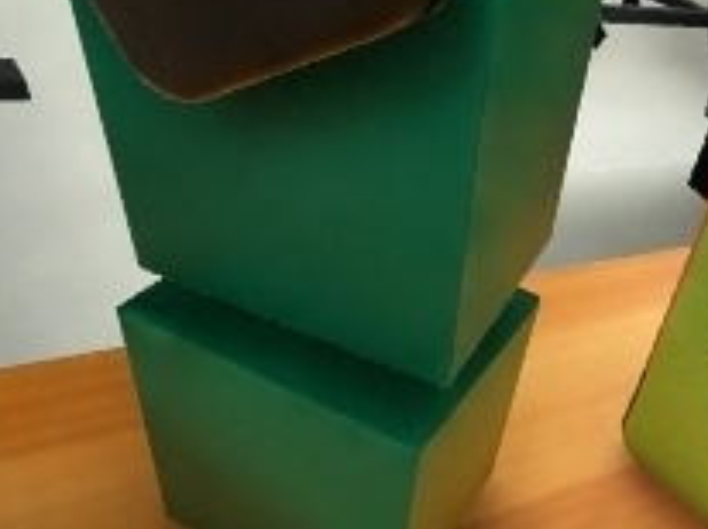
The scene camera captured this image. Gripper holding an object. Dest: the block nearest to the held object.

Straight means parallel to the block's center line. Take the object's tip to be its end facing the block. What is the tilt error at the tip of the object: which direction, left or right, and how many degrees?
Right, 3°
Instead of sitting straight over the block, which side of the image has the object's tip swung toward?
Right
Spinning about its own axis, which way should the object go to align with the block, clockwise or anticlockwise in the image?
It should go clockwise.
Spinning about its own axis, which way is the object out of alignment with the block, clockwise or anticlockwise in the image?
It's out anticlockwise.
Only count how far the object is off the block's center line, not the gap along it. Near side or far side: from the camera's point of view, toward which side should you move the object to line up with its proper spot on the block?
Near side
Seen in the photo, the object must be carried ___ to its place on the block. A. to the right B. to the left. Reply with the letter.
B
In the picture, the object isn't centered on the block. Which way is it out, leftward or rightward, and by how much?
Rightward, 1.2 mm
